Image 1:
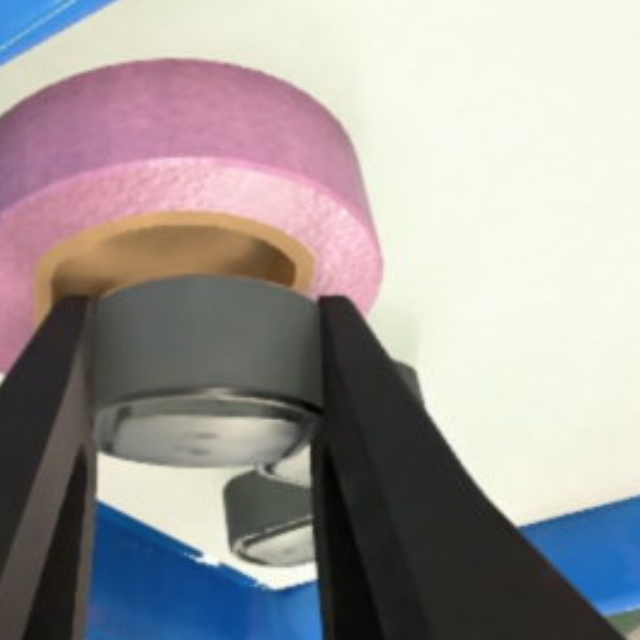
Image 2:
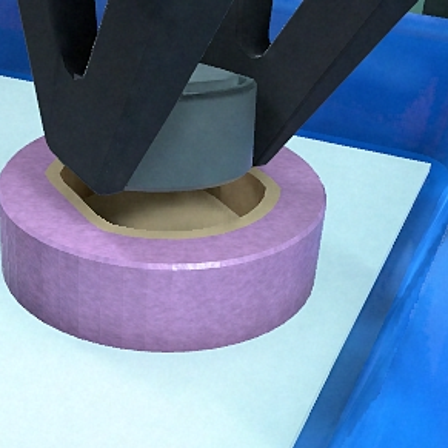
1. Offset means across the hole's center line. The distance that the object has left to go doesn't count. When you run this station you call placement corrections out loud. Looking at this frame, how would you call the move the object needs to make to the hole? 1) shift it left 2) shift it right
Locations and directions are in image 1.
1

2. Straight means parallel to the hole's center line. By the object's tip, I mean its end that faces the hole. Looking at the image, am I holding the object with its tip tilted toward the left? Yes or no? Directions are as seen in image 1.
No

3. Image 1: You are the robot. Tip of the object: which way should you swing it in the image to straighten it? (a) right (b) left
b

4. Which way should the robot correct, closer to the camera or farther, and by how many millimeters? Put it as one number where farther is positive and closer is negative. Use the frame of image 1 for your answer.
+2.2 mm

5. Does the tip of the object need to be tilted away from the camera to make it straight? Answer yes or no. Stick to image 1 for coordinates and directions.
yes

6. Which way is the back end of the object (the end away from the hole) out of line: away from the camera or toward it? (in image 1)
Away from the camera

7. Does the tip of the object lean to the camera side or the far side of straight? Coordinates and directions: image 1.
It leans to the camera side, by 10°.
